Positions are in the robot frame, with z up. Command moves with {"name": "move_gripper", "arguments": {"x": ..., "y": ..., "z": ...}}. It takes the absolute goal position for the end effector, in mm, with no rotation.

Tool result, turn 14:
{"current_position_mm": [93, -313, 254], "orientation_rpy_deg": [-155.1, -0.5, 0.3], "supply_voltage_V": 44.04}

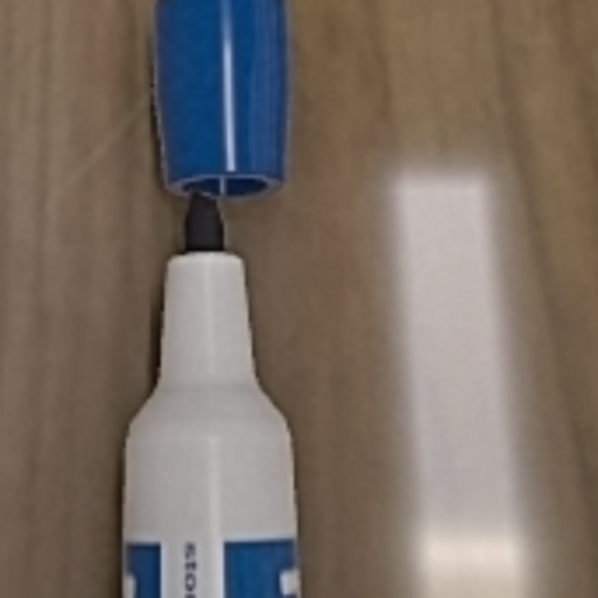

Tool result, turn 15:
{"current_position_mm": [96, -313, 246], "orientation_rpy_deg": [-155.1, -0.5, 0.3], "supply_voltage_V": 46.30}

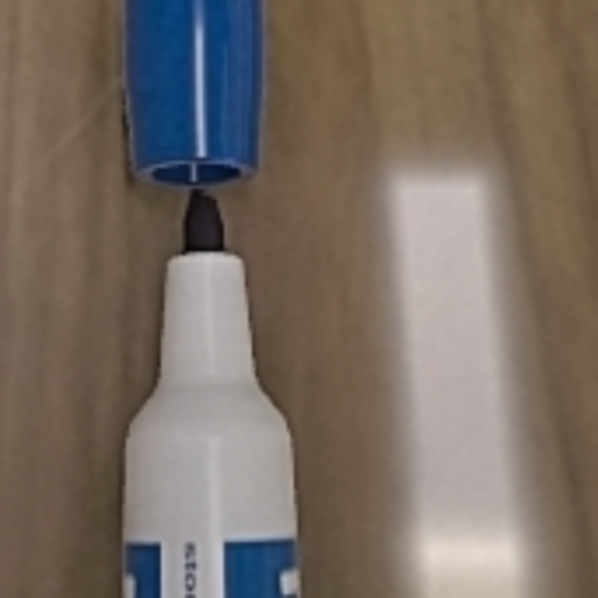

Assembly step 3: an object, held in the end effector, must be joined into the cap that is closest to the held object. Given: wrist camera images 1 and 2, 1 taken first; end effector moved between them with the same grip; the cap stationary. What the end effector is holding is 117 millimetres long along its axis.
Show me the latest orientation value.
[-155.1, -0.5, 0.3]
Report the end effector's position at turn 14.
[93, -313, 254]
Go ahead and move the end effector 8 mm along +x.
{"name": "move_gripper", "arguments": {"x": 104, "y": -313, "z": 246}}
